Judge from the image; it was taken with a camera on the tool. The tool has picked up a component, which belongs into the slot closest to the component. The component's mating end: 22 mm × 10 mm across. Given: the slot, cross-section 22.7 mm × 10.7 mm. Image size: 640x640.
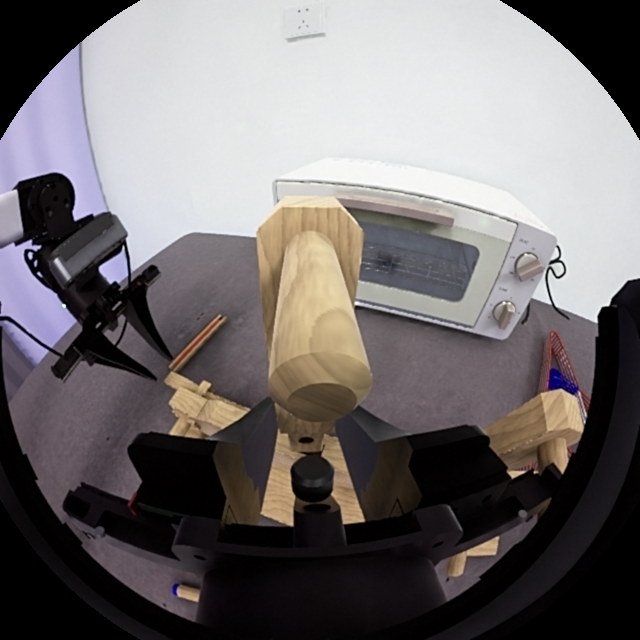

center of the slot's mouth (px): [307, 447]
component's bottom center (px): [305, 445]
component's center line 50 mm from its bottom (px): [306, 407]
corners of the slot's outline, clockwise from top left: [295, 436], [324, 445], [319, 458], [289, 449]
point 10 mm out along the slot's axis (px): [306, 443]
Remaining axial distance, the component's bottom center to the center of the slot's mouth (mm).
Can't tell exactly at this size: probably 0 to 18 mm. A closer look would settle it.
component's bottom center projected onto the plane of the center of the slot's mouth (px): [306, 450]
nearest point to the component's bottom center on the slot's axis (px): [306, 442]
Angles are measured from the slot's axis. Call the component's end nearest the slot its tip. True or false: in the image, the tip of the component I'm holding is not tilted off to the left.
False
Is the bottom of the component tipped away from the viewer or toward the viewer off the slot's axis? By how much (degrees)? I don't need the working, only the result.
toward, 7 deg
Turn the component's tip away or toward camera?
away
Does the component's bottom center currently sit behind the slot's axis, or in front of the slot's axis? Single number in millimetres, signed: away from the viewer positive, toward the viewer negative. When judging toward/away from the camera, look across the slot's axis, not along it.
-3
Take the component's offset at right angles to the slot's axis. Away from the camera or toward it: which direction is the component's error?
Toward the camera.
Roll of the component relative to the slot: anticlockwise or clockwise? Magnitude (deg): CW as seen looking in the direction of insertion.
anticlockwise, 22 deg
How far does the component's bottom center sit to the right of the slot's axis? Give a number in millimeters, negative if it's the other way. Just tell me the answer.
-1
